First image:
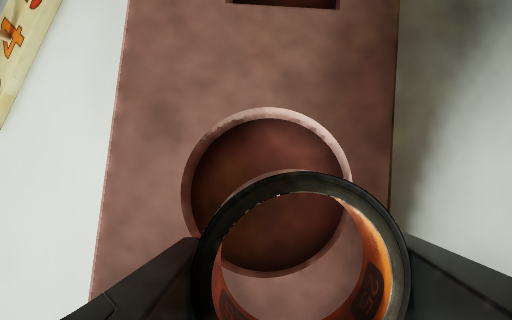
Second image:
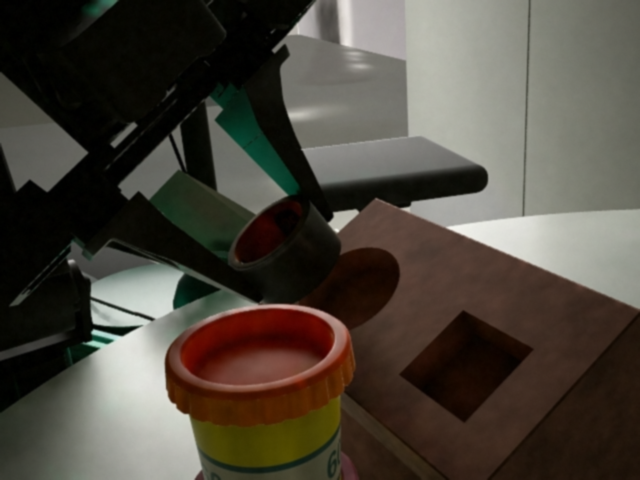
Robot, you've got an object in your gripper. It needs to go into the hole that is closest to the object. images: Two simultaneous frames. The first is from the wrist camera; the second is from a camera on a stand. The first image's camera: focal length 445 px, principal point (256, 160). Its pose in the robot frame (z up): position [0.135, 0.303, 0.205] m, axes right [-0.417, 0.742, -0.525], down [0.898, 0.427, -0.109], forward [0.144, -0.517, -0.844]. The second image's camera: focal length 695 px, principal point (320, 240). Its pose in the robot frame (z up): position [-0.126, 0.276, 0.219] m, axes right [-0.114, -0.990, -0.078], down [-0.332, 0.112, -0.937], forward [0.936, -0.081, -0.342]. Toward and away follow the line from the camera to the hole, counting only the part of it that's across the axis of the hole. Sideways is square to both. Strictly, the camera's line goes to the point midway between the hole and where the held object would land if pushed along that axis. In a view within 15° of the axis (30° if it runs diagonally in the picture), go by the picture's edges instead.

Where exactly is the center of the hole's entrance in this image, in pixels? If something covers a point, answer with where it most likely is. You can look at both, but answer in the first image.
(265, 190)
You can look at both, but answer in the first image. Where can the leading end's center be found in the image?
(291, 255)
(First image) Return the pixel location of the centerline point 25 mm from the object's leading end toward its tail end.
(303, 281)
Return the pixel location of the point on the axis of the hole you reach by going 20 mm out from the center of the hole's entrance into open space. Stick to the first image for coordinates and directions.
(263, 185)
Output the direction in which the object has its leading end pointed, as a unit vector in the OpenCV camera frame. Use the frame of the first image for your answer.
[-0.01, 0.00, 1.00]
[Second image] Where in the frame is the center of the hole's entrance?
(347, 288)
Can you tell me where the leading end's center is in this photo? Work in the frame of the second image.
(300, 269)
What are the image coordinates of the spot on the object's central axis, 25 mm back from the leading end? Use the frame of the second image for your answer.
(267, 232)
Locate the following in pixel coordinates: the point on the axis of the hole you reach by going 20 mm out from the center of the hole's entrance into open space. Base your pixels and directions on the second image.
(328, 258)
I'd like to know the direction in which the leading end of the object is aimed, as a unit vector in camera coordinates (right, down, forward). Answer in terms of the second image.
[0.57, 0.67, 0.47]
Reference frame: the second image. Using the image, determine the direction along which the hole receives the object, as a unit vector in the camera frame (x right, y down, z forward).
[0.45, 0.70, 0.55]
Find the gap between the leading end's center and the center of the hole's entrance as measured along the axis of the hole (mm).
13 mm
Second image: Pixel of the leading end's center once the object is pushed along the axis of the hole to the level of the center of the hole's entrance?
(313, 288)
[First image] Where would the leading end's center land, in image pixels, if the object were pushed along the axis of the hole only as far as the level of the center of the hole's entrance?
(290, 252)
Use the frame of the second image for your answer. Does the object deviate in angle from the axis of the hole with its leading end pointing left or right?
Right
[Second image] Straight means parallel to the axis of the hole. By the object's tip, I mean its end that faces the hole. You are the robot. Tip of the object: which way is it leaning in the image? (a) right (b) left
a
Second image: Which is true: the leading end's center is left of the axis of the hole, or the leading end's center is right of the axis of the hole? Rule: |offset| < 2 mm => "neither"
Left
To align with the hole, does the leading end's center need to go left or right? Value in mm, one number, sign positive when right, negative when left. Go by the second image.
13
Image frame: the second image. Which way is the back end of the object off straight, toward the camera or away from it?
Away from the camera, by 6°.
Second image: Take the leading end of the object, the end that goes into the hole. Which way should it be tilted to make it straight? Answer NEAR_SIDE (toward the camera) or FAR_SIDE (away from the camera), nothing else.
FAR_SIDE
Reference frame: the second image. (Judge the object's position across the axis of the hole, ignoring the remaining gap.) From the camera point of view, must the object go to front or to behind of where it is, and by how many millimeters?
To front, 15 mm
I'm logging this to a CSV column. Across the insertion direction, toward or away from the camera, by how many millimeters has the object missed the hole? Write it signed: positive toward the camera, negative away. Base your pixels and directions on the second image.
-15
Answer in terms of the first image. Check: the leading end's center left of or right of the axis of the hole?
Right
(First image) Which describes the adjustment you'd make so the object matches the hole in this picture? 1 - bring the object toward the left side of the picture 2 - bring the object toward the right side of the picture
1
